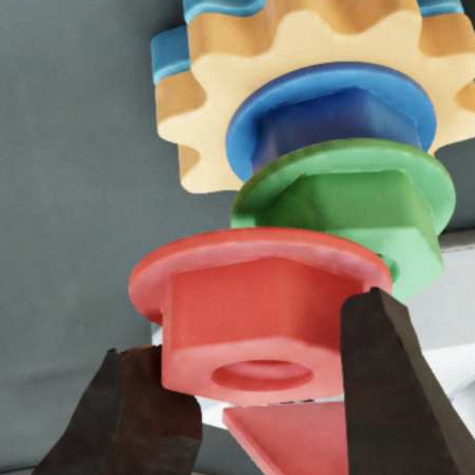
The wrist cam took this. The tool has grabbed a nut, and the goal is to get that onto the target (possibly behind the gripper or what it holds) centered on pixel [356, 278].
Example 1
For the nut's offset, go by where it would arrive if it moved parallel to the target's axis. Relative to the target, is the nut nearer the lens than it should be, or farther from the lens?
Nearer
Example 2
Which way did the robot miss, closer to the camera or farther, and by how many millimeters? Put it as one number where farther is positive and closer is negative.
-13.0 mm
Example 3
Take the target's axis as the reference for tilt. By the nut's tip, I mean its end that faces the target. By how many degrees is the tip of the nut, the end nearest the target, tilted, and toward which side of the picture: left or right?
6° to the right
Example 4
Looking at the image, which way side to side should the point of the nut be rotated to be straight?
Left
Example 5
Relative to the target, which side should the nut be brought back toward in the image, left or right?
Right
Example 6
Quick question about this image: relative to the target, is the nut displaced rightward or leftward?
It's displaced leftward.
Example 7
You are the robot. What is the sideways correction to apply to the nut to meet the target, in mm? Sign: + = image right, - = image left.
+13.3 mm
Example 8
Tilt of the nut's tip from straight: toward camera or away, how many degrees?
Toward, 7°
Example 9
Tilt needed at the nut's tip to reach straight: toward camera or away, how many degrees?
Away, 7°
